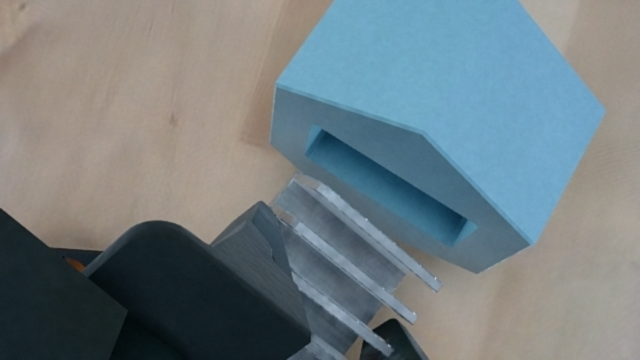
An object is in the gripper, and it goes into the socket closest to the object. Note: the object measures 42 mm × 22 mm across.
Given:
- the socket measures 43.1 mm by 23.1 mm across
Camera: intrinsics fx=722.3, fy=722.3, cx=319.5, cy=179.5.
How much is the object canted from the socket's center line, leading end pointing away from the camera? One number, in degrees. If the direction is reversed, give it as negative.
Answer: -11
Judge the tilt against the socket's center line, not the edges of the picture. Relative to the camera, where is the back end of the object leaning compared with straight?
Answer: Away from the camera
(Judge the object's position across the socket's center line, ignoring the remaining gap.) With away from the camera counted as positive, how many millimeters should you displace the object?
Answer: -13 mm
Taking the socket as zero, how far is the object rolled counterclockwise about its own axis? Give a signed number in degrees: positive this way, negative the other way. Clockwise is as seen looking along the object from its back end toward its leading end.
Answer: -26
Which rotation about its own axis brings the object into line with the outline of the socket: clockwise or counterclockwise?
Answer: counterclockwise
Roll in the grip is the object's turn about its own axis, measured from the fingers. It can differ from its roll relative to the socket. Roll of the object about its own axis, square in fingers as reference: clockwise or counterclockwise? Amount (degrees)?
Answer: 1° clockwise
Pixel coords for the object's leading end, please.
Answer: (369, 226)
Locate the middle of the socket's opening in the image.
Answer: (385, 188)
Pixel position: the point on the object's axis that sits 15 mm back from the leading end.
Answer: (331, 275)
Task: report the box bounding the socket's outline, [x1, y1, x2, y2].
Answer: [303, 122, 479, 248]
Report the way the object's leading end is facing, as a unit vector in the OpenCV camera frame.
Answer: [0.62, -0.78, 0.10]
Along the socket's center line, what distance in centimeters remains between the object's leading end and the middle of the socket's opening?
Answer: 0.6 cm
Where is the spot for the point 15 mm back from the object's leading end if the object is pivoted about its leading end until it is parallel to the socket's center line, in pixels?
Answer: (337, 277)
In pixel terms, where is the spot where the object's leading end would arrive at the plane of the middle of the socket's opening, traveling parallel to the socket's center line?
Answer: (381, 206)
